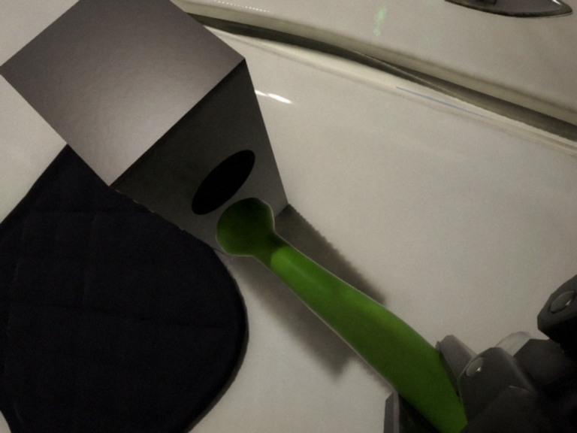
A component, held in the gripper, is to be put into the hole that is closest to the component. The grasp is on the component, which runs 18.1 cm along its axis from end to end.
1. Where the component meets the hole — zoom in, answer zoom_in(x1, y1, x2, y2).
zoom_in(130, 60, 440, 370)
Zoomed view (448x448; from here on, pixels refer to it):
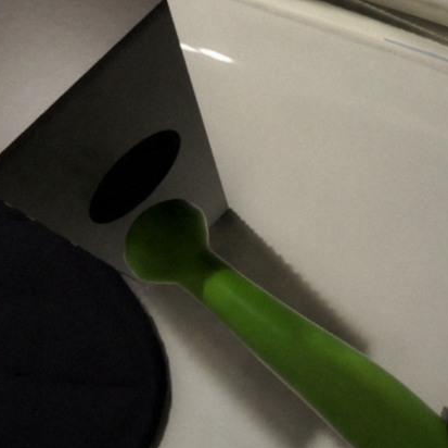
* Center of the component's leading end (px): (139, 216)
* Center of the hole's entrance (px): (137, 177)
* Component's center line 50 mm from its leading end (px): (305, 371)
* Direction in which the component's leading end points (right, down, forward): [-0.73, -0.65, 0.19]
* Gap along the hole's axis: 3.1 mm
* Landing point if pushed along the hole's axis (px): (130, 207)

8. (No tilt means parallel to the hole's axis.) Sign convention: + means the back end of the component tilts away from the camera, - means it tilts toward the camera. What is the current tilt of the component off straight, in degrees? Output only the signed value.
+3

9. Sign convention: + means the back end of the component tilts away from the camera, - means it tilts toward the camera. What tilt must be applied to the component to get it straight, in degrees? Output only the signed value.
-3

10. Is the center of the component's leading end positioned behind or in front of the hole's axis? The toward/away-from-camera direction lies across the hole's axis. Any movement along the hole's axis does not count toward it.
Behind
